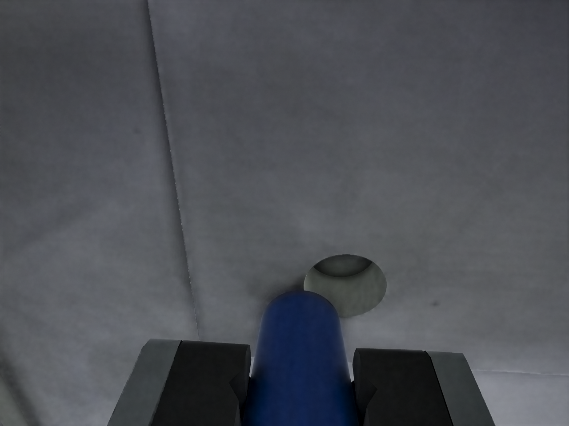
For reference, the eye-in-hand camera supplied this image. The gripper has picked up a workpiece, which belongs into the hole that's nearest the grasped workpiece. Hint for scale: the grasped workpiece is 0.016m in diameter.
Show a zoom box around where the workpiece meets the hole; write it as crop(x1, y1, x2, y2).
crop(220, 176, 470, 426)
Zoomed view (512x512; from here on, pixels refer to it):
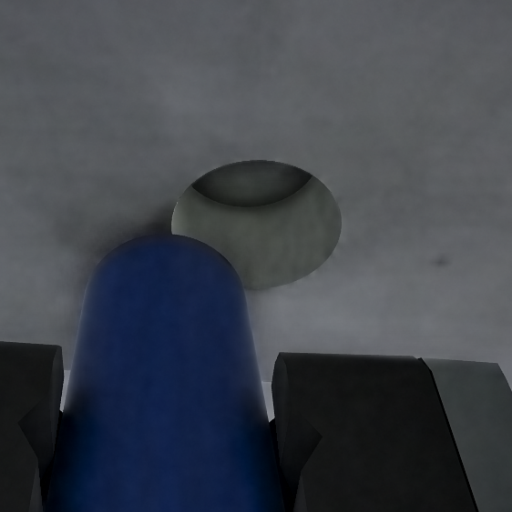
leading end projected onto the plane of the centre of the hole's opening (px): [166, 263]
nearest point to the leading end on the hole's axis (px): [259, 269]
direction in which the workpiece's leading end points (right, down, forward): [0.04, -0.27, 0.96]
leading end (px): [164, 304]
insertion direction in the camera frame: [0.07, -0.51, 0.86]

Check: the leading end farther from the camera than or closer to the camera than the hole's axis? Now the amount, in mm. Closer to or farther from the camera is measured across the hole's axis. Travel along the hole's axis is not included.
farther, 4.8 mm

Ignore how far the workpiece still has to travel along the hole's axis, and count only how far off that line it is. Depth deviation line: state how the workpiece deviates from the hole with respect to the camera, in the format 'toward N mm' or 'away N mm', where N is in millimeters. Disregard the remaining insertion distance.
away 4.8 mm
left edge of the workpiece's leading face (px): [84, 306]
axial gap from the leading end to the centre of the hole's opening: 5.7 mm
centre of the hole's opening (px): [255, 228]

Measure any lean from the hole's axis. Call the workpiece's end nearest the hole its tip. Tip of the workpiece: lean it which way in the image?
Right

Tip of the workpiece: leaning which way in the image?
Left

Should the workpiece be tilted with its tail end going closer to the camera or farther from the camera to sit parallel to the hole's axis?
farther
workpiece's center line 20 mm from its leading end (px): [164, 449]
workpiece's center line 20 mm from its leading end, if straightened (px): [156, 499]
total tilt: 15 deg
